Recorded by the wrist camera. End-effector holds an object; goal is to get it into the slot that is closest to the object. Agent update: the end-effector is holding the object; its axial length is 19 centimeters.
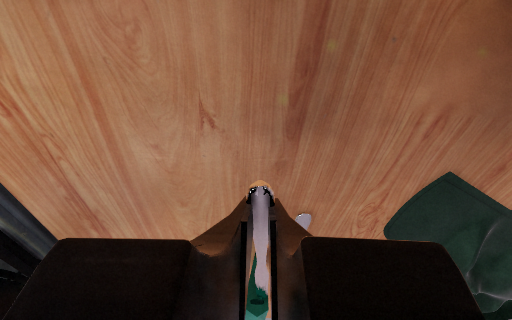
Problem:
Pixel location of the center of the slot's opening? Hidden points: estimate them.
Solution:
(257, 301)
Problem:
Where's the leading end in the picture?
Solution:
(262, 298)
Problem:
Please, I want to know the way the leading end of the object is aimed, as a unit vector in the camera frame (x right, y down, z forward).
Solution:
[0.02, 0.70, 0.71]
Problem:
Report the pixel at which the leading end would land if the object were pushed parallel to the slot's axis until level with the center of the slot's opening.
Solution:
(261, 299)
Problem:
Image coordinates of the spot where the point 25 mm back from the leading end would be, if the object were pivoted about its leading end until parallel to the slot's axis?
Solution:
(264, 290)
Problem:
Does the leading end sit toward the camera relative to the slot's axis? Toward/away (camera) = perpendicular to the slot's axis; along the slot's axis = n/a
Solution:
No
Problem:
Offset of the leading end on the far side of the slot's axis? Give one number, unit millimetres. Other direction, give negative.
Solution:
3.4
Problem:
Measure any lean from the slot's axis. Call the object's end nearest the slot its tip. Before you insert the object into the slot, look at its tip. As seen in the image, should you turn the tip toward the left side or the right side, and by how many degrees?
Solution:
The left side, 5 degrees
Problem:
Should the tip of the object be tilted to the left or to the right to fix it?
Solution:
The tip should be tilted to the left.
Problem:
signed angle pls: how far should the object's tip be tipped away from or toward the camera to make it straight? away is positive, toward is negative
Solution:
-3°
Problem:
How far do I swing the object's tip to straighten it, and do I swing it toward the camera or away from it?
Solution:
3°, toward the camera
